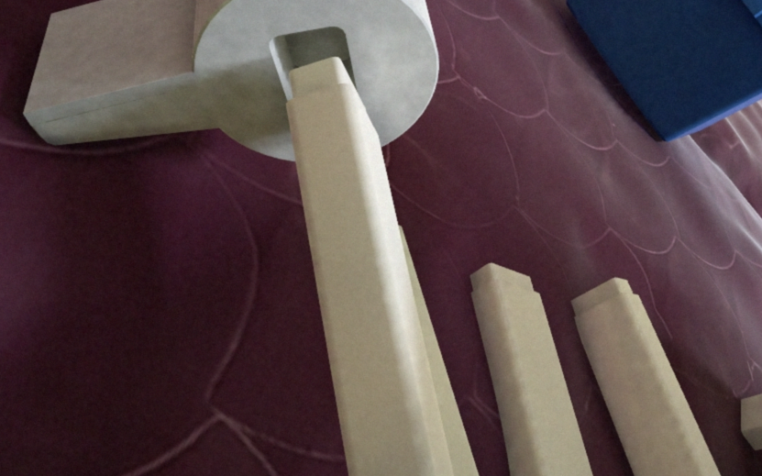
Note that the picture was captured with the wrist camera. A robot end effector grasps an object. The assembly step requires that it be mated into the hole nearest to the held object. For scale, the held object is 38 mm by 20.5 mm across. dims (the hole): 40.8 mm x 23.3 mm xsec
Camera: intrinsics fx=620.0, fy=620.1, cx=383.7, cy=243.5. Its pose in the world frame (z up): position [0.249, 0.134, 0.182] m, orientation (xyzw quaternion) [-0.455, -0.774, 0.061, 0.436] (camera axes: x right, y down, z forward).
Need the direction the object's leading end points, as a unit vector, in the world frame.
[-0.80, -0.58, 0.13]

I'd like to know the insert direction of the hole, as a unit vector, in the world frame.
[-0.92, -0.40, 0.00]

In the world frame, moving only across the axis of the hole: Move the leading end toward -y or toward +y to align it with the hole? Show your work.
Move to the right ≈ -3.2 mm, along [-0.32, 0.72, 0.62]
Move further from the camera ≈ 0.1 mm, along [-0.25, 0.56, -0.79]
y: -3.2 × 0.72 + 0.1 × 0.56 = -2.2 mm
Final answer: -y

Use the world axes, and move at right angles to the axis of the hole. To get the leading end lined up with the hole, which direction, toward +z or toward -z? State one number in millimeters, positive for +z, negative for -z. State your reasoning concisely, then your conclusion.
Move to the right ≈ -3.2 mm, along [-0.32, 0.72, 0.62]
Move further from the camera ≈ 0.1 mm, along [-0.25, 0.56, -0.79]
z: -3.2 × 0.62 + 0.1 × -0.79 = -2.1 mm
Final answer: -2.1

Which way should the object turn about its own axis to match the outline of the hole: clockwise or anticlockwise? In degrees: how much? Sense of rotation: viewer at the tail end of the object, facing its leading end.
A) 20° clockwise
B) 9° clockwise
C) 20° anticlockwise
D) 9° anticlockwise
B

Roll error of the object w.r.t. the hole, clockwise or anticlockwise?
Anticlockwise

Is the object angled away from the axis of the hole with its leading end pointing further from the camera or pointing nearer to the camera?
Nearer

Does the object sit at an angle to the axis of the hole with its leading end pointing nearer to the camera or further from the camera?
Nearer

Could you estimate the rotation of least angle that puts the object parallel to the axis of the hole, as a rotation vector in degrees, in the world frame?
[3, -7, -12]

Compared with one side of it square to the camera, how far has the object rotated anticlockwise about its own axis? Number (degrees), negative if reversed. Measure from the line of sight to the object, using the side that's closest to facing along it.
+11
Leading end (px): (329, 92)
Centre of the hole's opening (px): (318, 83)
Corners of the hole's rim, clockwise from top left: (266, 37), (343, 24), (363, 121), (297, 132)
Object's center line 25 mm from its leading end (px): (343, 161)
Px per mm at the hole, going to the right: 3.1
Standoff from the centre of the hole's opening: 5.0 mm
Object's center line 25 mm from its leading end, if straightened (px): (335, 151)
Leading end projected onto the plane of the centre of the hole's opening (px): (328, 82)
